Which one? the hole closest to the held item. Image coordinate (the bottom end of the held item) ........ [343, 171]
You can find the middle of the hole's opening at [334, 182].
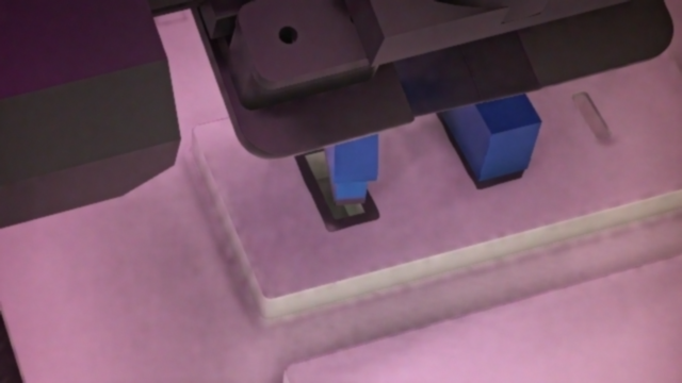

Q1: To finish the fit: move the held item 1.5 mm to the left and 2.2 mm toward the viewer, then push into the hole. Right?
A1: No. Roll the held item 12 degrees anticlockwise, as seen from its rear end. Then make that move, and slide it straight in.
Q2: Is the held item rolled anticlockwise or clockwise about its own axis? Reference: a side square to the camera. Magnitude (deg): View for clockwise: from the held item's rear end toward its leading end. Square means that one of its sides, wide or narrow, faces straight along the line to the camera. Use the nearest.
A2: 15 degrees anticlockwise
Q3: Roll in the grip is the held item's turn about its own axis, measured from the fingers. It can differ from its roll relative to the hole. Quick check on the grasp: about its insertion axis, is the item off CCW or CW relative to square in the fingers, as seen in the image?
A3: CW
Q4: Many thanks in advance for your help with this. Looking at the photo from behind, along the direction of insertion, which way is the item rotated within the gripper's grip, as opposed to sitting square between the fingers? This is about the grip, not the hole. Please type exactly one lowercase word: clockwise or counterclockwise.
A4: clockwise
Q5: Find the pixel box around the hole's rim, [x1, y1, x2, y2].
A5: [303, 145, 366, 220]
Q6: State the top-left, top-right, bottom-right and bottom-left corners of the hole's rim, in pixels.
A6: [303, 153], [334, 145], [366, 212], [334, 220]
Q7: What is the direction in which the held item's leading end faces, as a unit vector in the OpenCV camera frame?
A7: [-0.09, 0.61, 0.79]
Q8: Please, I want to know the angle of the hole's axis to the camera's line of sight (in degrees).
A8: 39
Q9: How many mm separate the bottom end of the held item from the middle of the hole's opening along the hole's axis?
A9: 1.5 mm
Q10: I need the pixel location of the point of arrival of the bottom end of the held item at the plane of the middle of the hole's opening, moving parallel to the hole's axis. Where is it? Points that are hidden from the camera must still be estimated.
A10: [342, 175]
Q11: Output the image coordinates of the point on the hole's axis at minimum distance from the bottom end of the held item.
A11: [335, 178]
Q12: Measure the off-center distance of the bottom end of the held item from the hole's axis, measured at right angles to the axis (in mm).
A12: 2.7
